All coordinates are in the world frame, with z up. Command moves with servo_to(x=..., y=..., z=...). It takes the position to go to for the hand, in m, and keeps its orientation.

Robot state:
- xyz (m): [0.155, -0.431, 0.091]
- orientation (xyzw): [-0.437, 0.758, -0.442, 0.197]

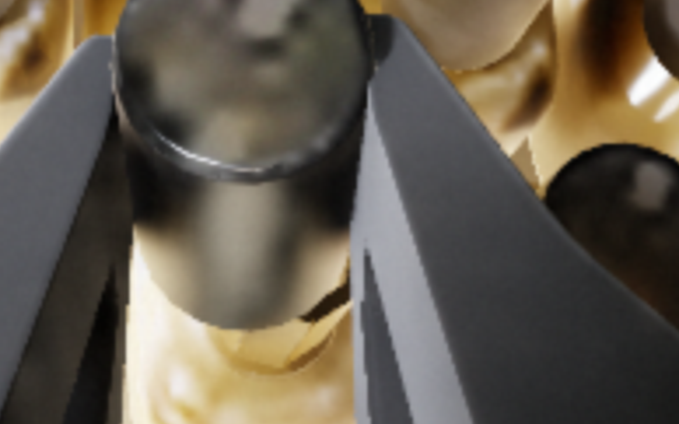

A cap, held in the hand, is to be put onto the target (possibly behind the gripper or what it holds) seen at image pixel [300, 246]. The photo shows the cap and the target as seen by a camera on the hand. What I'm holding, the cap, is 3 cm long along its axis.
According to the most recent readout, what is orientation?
[-0.437, 0.758, -0.442, 0.197]
